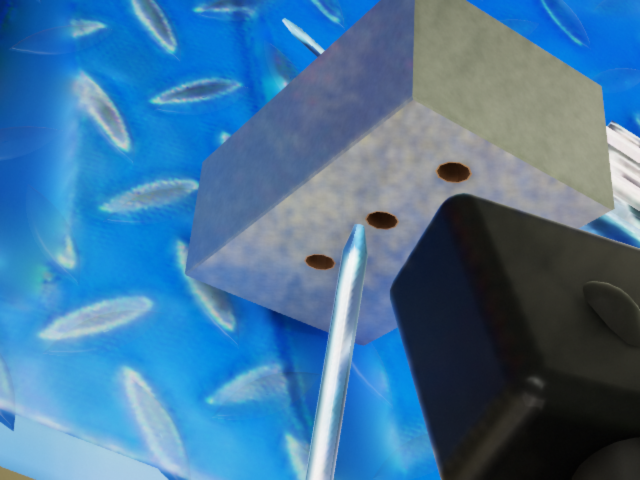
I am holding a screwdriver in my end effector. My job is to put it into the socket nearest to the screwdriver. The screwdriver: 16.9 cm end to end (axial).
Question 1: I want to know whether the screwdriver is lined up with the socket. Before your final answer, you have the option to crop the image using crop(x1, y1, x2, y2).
crop(240, 130, 470, 360)
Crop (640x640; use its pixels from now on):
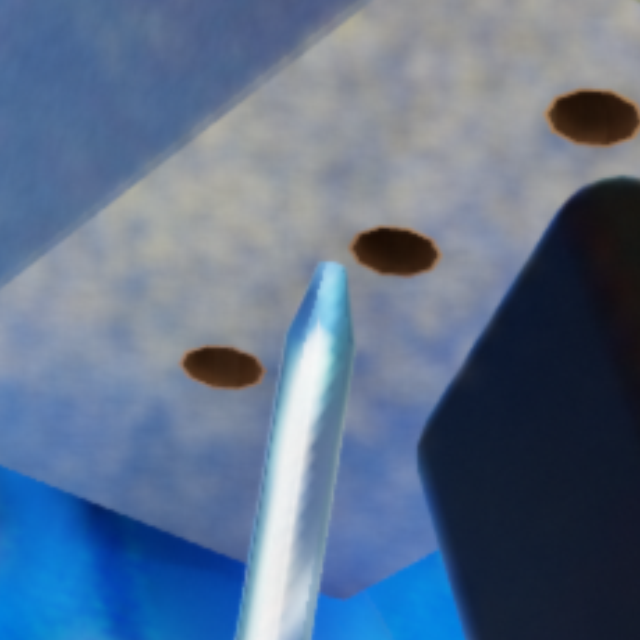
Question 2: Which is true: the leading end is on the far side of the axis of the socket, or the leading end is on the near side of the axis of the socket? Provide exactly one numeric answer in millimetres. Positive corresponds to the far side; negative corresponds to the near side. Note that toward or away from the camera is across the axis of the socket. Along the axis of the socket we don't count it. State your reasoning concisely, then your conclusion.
Leading end at (332, 265), socket at (395, 251)
Gap along the axis ≈ 4.9 mm
Pushed straight in, it lands at (335, 215)
Its miss has a component of 33.3 px to the near side
Scale that way ≈ 6.91 px/mm
Offset = 33.3 / 6.91 = 4.8 mm
Final answer: -4.8
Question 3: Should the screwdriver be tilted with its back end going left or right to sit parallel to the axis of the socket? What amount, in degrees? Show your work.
Leading end at (332, 265)
20 mm back along its center line: (295, 505)
If it were straight, that would be at (320, 482)
The difference has a component of 24.6 px left
At about 12.93 px/mm, that's 24.6 / 12.93 = 1.9 mm
Its back end leans asin(1.9 / 20) = 5° that way, so its leading end points right
Final answer: right, 5°
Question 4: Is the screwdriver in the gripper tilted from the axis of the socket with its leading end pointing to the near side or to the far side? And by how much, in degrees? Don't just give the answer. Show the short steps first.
If it were straight, the screwdriver would be seen about 56° from end-on
It's seen about 72° from end-on
Its back end leans 72 - 56 = 16° to the far side, so its leading end points to the near side
Final answer: near side, 16°
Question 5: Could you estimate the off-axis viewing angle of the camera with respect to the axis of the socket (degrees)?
56°
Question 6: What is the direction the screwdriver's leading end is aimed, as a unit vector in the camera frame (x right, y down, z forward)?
[0.16, -0.94, 0.29]
